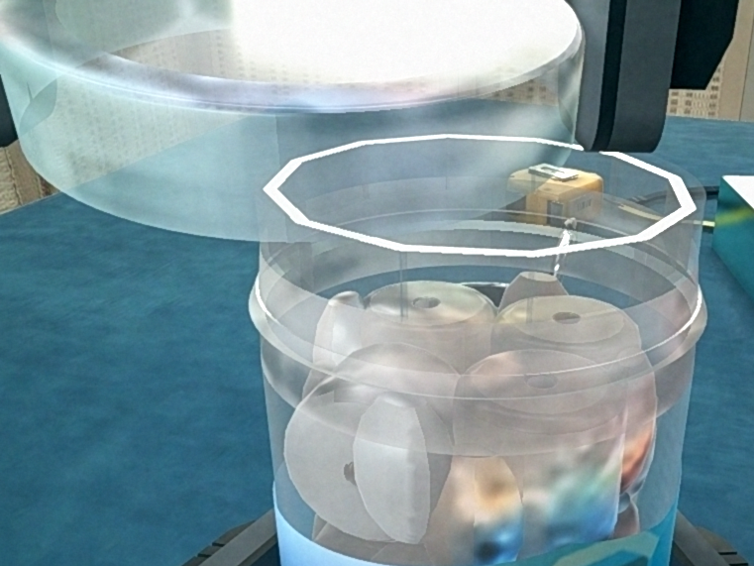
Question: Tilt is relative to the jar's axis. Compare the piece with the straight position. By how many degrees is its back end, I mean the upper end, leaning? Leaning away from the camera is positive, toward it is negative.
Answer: -10°
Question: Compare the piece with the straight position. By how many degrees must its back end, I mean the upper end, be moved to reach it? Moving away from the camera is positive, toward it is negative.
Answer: +10°
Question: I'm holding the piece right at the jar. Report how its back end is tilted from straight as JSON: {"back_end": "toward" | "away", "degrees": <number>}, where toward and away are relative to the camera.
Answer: {"back_end": "toward", "degrees": 10}
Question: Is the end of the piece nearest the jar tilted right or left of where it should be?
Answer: left
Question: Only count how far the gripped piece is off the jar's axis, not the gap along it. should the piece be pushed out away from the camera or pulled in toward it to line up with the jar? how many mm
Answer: pushed out away from the camera, 4.7 mm
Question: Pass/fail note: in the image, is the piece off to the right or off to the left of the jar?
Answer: Off to the left
